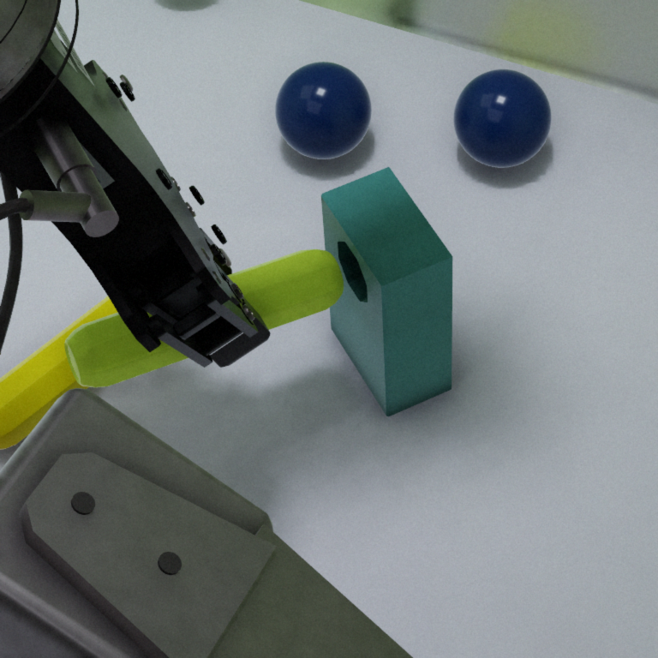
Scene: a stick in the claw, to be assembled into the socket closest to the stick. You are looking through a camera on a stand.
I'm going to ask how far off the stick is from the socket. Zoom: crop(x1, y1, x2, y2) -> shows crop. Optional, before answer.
crop(250, 190, 450, 390)
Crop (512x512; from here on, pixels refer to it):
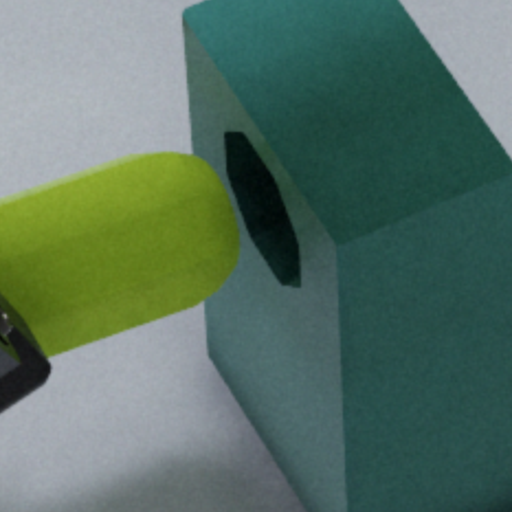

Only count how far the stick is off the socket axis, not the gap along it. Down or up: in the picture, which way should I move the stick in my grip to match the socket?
down

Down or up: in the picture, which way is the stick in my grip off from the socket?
up

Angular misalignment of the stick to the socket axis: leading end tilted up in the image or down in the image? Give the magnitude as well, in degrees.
Down, 3°

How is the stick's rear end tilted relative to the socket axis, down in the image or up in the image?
Up

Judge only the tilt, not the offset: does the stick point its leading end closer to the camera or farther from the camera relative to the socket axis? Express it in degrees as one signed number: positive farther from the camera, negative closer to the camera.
3

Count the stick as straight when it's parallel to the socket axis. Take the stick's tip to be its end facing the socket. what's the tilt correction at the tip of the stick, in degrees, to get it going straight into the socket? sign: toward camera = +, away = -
+3°

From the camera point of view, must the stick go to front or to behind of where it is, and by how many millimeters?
To front, 2.6 mm
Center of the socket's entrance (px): (262, 209)
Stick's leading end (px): (216, 211)
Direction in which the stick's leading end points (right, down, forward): [0.90, -0.32, 0.29]
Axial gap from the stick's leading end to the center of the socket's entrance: 4.6 mm
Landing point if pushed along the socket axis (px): (251, 197)
